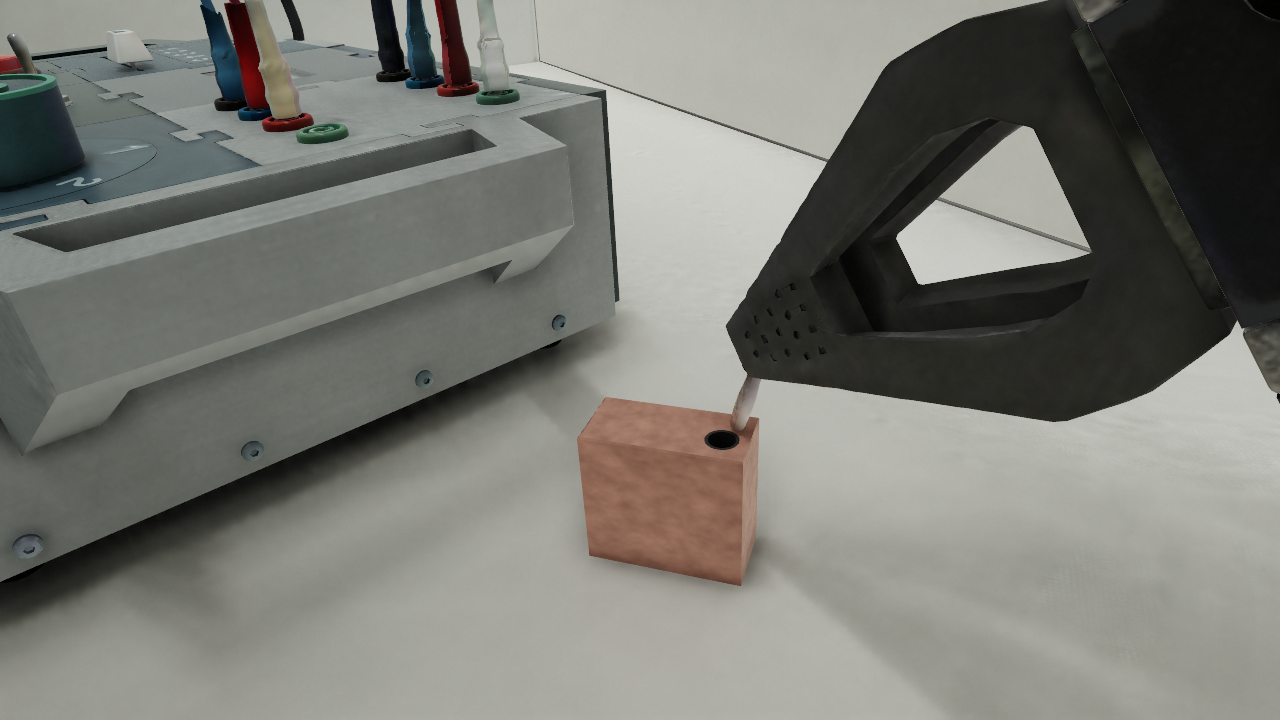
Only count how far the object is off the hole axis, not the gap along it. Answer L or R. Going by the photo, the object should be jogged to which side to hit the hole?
L
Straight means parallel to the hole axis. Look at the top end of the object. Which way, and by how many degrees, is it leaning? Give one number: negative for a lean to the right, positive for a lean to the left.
-14°
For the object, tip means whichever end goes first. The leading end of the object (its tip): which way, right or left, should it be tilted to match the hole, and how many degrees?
Right, 14°
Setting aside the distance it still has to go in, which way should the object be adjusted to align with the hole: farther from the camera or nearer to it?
Nearer
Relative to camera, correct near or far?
Near
